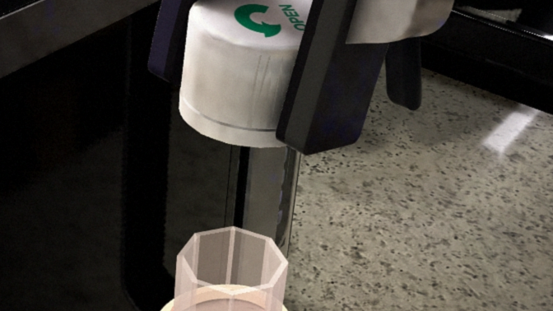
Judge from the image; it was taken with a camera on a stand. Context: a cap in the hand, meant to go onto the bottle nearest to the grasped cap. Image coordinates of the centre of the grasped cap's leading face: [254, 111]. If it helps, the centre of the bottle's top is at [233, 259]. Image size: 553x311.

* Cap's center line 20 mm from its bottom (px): [264, 27]
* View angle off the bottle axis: 52.4 degrees
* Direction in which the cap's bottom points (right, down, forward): [-0.11, 0.82, 0.56]
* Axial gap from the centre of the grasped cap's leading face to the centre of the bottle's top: 3.83 cm
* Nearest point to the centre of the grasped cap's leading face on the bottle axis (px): [248, 115]
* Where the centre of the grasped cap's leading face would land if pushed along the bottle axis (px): [239, 255]
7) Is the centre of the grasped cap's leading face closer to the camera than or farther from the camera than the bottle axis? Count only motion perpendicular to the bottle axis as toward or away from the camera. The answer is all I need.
Farther
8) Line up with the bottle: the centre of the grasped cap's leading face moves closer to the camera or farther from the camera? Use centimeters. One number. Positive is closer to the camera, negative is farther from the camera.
0.17
